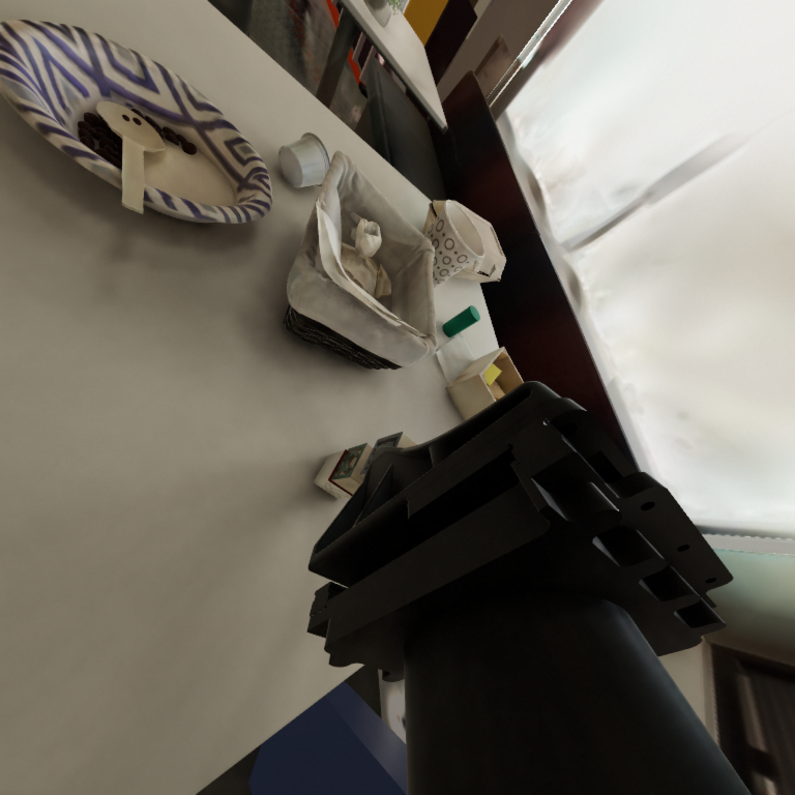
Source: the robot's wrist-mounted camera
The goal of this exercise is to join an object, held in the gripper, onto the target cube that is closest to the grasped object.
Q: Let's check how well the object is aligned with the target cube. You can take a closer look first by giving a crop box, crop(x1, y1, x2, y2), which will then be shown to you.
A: crop(310, 410, 420, 520)
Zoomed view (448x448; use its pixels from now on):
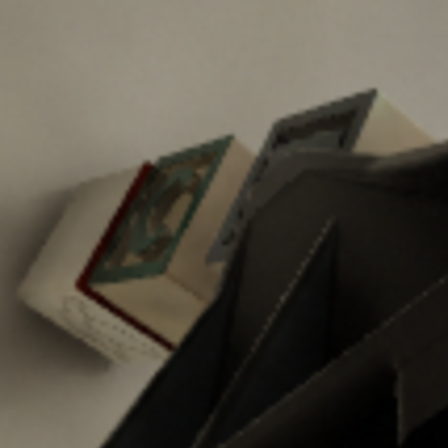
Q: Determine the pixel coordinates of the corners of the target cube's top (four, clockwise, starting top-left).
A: [234, 132], [344, 220], [286, 363], [160, 274]
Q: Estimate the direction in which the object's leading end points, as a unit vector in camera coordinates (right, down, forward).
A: [-0.61, 0.33, 0.72]
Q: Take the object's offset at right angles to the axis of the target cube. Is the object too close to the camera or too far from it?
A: Too far
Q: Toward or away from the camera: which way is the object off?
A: Away from the camera
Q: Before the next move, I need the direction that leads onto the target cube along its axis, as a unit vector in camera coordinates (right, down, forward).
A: [-0.63, 0.31, 0.71]
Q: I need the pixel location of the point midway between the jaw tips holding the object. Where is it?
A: [348, 216]
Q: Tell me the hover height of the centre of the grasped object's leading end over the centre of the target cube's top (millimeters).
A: 10 mm
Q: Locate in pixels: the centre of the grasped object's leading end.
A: [302, 236]
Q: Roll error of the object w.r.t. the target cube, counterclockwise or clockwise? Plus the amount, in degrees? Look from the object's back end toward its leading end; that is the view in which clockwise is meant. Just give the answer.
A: clockwise, 0.6 degrees
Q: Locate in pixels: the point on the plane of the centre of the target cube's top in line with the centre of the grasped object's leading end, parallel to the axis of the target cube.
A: [270, 241]
